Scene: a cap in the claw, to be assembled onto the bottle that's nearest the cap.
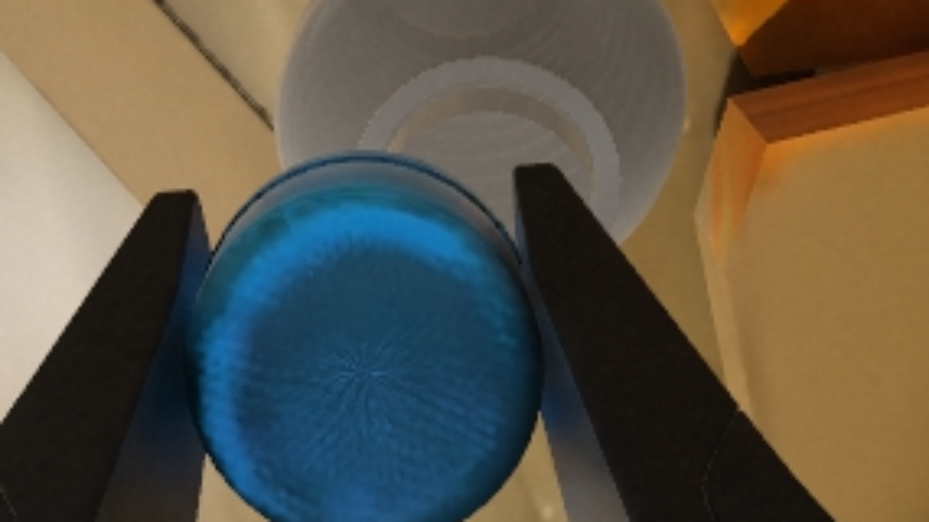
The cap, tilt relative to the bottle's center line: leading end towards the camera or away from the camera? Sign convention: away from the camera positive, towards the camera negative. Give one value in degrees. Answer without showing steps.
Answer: 9

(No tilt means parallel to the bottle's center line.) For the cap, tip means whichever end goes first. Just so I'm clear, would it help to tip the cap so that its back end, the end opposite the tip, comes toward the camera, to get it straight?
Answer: No

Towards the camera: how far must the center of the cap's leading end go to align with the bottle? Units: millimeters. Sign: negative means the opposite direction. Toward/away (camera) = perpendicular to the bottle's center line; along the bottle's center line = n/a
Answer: -3.8

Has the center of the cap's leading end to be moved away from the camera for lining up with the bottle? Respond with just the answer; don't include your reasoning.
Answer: Yes
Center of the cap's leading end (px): [366, 317]
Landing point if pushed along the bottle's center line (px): [369, 193]
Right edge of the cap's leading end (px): [534, 306]
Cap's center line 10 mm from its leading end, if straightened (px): [365, 367]
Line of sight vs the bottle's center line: 22°
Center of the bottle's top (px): [486, 217]
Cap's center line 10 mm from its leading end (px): [364, 349]

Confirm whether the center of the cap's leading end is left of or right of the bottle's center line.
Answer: Left
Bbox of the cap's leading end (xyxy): [201, 150, 533, 483]
